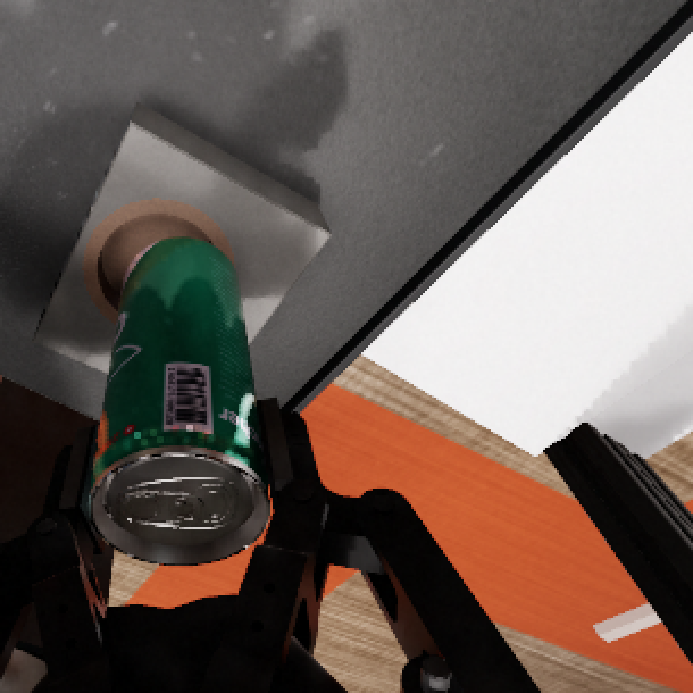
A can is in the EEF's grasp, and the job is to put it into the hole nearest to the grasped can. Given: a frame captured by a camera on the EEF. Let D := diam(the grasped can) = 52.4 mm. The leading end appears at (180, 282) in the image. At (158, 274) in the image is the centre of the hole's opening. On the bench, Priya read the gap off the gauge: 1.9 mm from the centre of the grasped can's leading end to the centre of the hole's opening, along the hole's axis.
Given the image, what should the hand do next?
Shift the can 10.3 mm left and 2.9 mm towards the camera. Then slide it straight in.
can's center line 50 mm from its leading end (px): (180, 346)
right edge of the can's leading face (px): (232, 285)
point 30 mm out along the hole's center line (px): (156, 307)
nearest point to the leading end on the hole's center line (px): (158, 276)
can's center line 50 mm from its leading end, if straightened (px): (180, 343)
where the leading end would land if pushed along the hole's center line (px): (181, 280)
